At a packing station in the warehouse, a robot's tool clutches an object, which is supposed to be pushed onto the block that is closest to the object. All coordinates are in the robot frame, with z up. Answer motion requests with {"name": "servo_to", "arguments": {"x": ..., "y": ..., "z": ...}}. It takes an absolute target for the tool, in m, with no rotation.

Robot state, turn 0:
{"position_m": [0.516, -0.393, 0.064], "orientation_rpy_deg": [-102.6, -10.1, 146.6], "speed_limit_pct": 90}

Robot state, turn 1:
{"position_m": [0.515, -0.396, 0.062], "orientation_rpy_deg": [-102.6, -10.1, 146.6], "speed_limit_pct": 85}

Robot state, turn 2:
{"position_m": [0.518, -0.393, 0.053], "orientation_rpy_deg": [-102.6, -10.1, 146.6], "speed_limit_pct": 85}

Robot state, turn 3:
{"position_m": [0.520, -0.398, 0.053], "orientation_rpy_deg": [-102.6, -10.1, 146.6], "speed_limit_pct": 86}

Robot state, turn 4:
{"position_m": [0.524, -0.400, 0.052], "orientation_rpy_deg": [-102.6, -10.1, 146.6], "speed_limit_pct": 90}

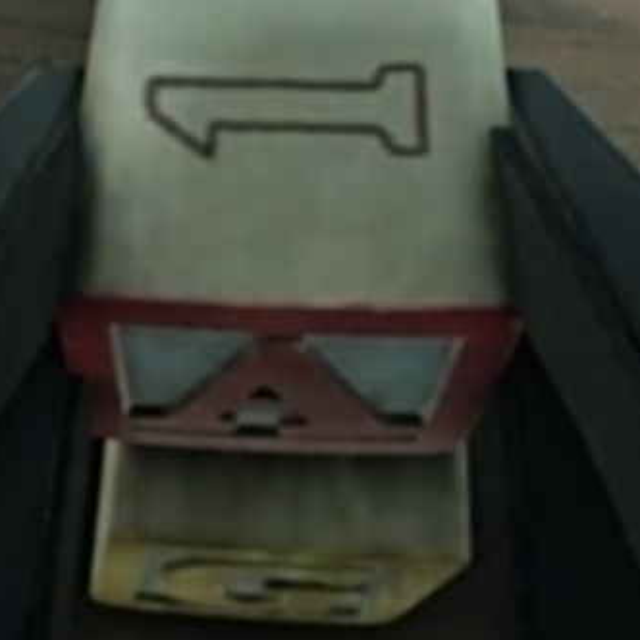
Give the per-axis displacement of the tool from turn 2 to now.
[0.006, -0.007, -0.001]
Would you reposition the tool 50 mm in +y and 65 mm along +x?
{"name": "servo_to", "arguments": {"x": 0.589, "y": -0.350, "z": 0.052}}
